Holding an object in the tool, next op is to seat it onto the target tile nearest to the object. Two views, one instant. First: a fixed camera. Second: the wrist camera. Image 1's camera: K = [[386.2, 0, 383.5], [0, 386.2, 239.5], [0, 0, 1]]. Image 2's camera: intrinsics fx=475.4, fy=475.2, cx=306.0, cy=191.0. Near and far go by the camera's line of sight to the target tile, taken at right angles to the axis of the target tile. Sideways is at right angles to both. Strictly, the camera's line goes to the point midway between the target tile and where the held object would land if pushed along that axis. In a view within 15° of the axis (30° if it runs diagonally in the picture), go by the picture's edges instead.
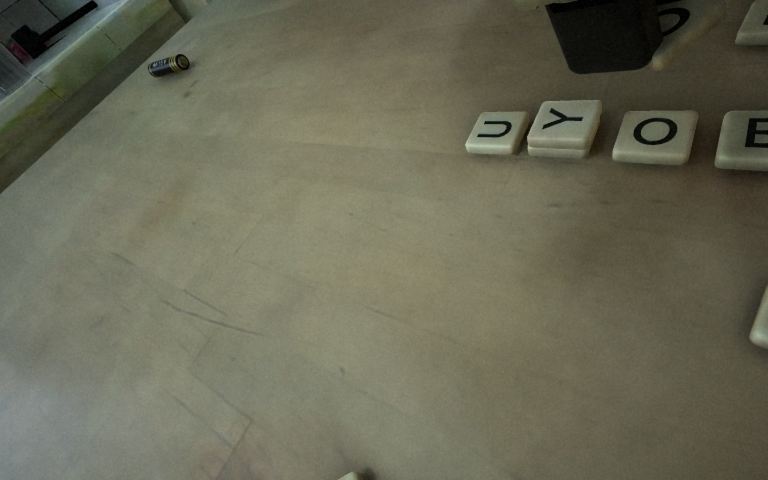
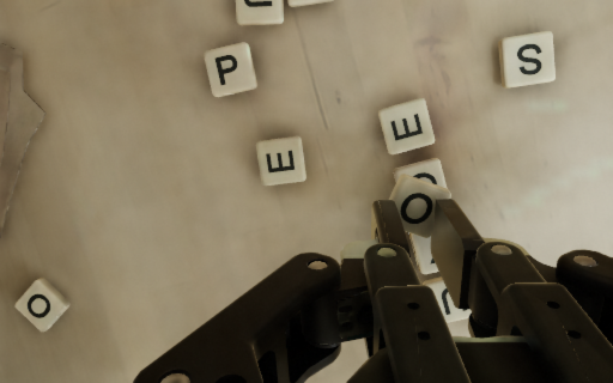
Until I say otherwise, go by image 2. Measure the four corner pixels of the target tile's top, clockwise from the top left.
[392, 170], [439, 157], [451, 202], [404, 214]

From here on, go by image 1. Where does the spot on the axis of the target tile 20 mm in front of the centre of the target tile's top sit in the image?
[663, 72]

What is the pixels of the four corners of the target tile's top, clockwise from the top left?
[625, 109], [700, 108], [689, 155], [611, 152]

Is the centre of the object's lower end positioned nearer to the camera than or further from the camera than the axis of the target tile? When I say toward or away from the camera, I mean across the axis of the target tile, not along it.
Further

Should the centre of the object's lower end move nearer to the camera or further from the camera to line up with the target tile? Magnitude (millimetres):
Nearer, 6.5 mm

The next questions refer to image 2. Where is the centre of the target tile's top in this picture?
[422, 186]

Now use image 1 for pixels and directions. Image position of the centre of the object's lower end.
[663, 39]

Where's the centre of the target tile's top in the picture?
[654, 130]

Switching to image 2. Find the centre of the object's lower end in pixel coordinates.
[414, 204]

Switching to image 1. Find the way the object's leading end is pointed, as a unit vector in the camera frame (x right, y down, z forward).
[0.62, 0.54, 0.56]

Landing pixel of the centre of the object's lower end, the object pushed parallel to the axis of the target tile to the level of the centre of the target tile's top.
[652, 116]

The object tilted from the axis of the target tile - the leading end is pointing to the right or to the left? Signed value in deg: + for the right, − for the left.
16

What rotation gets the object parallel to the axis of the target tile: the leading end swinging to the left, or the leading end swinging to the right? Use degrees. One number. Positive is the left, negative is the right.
16

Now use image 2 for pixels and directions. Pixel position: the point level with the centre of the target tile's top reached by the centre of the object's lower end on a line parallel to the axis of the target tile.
[407, 194]

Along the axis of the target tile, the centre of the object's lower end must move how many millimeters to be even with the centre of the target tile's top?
25.2 mm

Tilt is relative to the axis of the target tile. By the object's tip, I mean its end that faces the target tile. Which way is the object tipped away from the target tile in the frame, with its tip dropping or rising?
rising

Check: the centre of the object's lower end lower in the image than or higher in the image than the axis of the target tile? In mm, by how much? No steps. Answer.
Lower, 3.3 mm
